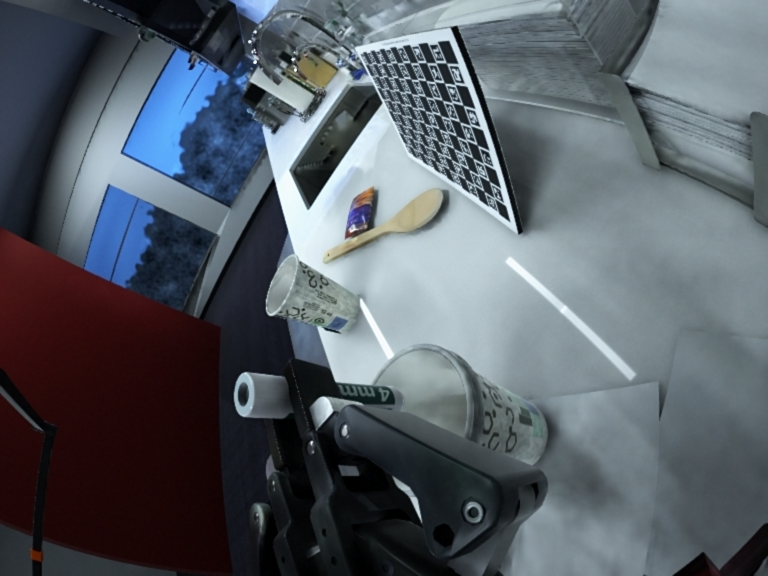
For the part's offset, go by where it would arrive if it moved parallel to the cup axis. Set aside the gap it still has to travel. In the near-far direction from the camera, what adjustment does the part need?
Move it nearer the camera.
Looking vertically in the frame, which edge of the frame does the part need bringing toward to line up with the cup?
The bottom edge
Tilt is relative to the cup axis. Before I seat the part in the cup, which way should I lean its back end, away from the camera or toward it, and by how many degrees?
Away from the camera, by 10 degrees.
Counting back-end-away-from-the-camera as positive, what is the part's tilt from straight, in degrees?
-10 degrees
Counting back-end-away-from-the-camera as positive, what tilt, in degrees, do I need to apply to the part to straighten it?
10 degrees
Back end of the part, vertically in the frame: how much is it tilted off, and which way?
9°, down
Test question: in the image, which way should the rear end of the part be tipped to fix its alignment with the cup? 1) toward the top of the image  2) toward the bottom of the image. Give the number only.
1
